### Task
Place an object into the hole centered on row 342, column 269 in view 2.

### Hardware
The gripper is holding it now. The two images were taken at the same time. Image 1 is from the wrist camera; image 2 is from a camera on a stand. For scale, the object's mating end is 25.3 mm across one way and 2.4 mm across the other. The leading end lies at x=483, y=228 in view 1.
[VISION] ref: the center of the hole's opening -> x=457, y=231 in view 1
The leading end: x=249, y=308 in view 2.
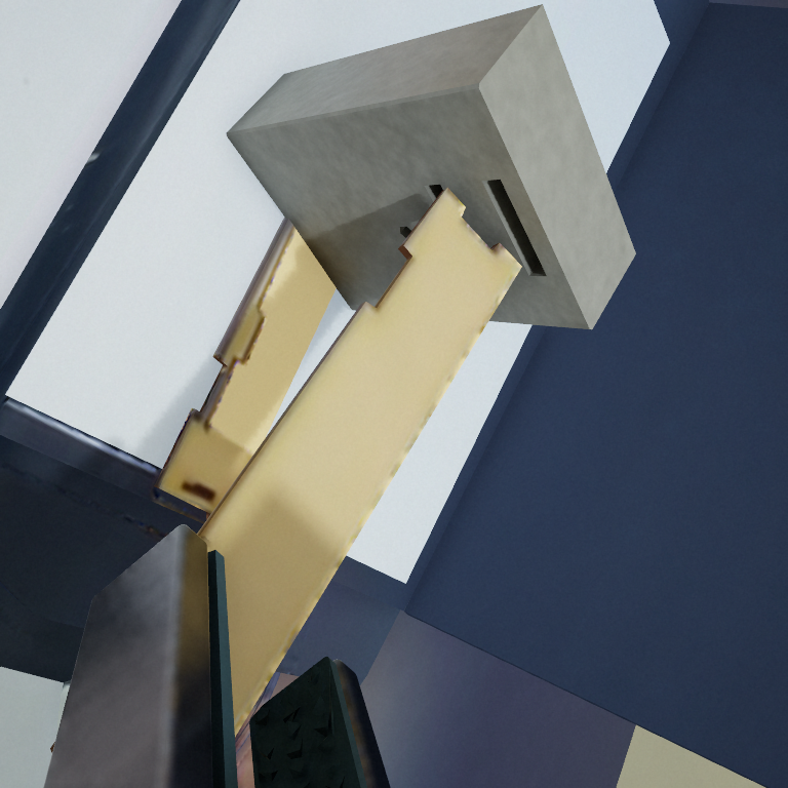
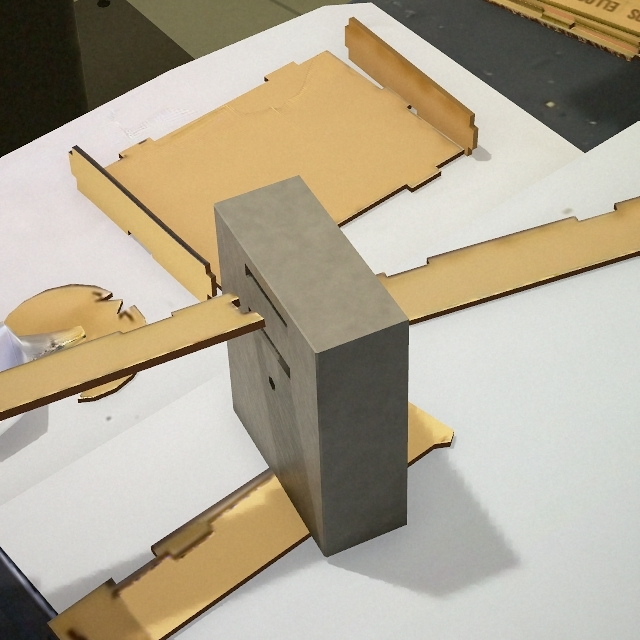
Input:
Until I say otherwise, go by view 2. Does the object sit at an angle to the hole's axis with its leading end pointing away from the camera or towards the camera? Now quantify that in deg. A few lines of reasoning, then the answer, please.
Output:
Leading end at x=249, y=308
50 mm back along its center line: x=80, y=367
If it were straight, that would be at x=80, y=369
The difference has a component of 0.6 px towards the camera
At about 0.59 px/mm, that's 0.6 / 0.59 = 1.0 mm
Its back end leans asin(1.0 / 50) = 1° that way, so its leading end points away from the camera
Answer: away, 1°

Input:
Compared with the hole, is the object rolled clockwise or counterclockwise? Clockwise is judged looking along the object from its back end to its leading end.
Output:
counterclockwise

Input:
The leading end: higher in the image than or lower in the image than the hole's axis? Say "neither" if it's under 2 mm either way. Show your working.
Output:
Leading end at x=249, y=308, hole at x=269, y=342
Gap along the axis ≈ 3.7 mm
Pushed straight in, it lands at x=261, y=304
Its miss has a component of 38.7 px up in the image
Scale that way ≈ 3.57 px/mm
Offset = 38.7 / 3.57 = 10.8 mm
Answer: higher

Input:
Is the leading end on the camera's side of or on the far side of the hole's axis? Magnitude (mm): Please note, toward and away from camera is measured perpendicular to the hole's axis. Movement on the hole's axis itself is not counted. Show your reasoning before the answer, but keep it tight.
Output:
View 2: leading end at x=249, y=308, hole at x=269, y=342
View 1: leading end at x=483, y=228, hole at x=457, y=231
Let g be the gap along the axis, d the offset away from view 2's camera, and s the offset downward in view 2
s ≈ -10.8 mm
In view 2 it looks 1.9 mm out along the axis: 0.96 g + 0.26 d = 1.9
In view 1 it looks 4.1 mm across the axis (right is positive): -0.99 d + 0.16 s = 4.1
Solving: g = 3.6 mm, d = -5.9 mm
Answer: camera's side, 5.9 mm

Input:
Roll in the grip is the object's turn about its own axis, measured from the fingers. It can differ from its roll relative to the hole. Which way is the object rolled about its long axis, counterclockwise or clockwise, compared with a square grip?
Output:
counterclockwise
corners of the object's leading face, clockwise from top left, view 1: x=441, y=191, x=447, y=187, x=523, y=265, x=516, y=268
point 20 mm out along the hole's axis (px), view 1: x=415, y=290
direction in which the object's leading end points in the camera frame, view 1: [0.50, -0.77, 0.40]
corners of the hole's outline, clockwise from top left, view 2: x=248, y=305, x=289, y=368, x=290, y=380, x=249, y=318
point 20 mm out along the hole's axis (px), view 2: x=203, y=366
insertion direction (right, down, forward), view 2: [0.90, -0.33, 0.29]
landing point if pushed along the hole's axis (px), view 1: x=490, y=217
